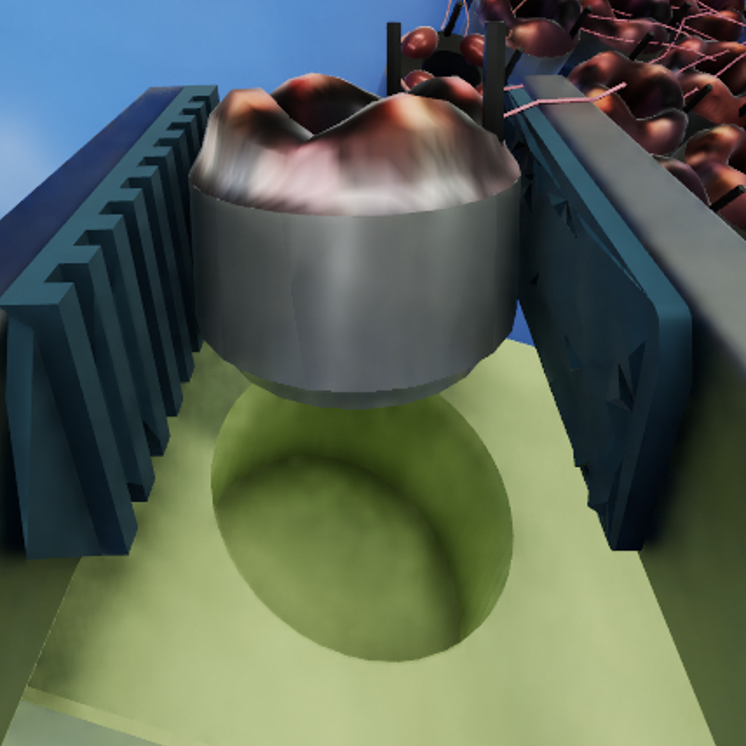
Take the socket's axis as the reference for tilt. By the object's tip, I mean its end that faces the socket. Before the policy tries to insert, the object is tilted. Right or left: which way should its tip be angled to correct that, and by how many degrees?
Left, 17 degrees
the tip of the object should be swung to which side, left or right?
left
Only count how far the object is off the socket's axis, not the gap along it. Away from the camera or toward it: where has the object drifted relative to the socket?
Away from it
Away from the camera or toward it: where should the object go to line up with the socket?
Toward it
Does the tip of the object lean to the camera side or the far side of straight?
It leans to the camera side, by 6°.
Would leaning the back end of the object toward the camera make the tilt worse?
No
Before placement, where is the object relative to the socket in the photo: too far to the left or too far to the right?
It's too far to the left.
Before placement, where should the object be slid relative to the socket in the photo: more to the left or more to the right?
It should be slid more to the right.
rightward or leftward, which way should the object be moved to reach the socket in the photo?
rightward
